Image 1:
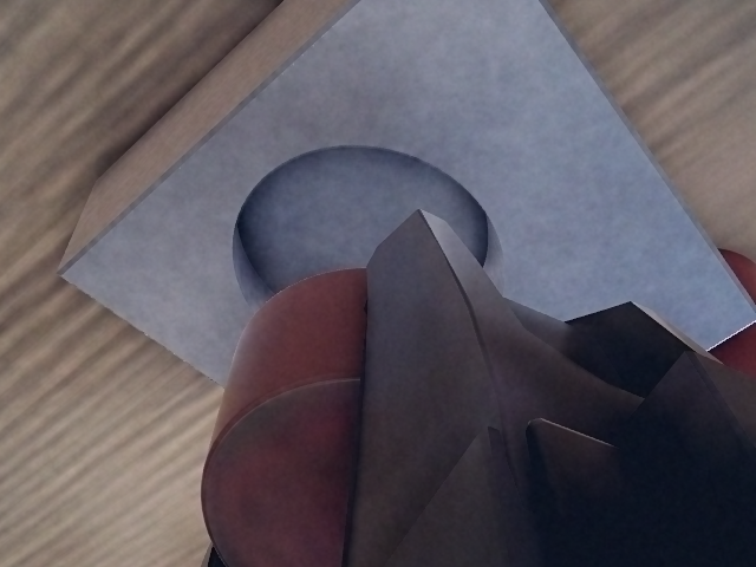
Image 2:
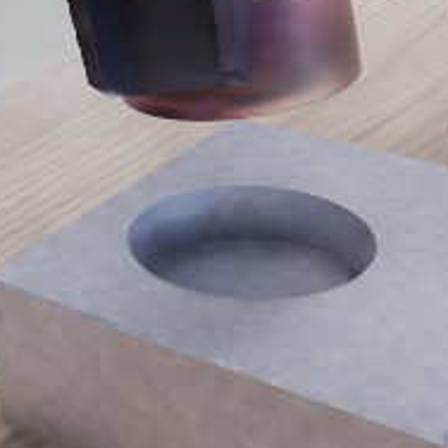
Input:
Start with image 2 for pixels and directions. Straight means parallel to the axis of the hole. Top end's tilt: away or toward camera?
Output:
away
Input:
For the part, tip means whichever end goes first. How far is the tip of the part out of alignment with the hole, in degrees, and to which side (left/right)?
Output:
5.8 degrees, right
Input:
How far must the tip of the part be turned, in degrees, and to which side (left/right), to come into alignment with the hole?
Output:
5.8 degrees, left
